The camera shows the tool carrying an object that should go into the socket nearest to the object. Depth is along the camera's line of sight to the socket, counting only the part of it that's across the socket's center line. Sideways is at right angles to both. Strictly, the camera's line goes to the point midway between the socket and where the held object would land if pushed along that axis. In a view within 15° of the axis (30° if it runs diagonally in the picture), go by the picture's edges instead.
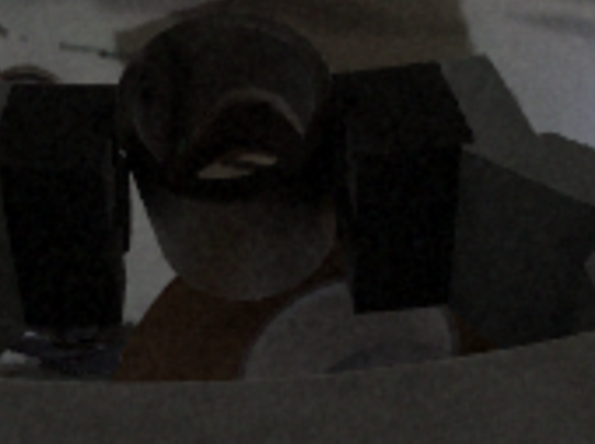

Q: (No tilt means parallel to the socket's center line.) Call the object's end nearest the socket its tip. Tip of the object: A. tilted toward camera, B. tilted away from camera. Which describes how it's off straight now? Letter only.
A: B
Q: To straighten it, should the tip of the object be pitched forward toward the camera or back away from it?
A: The tip should be pitched forward toward the camera.
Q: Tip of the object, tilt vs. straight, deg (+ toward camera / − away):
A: -20°
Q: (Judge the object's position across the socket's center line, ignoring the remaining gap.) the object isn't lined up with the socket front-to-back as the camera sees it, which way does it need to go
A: forward, toward the camera
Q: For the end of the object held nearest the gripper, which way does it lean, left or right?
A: right
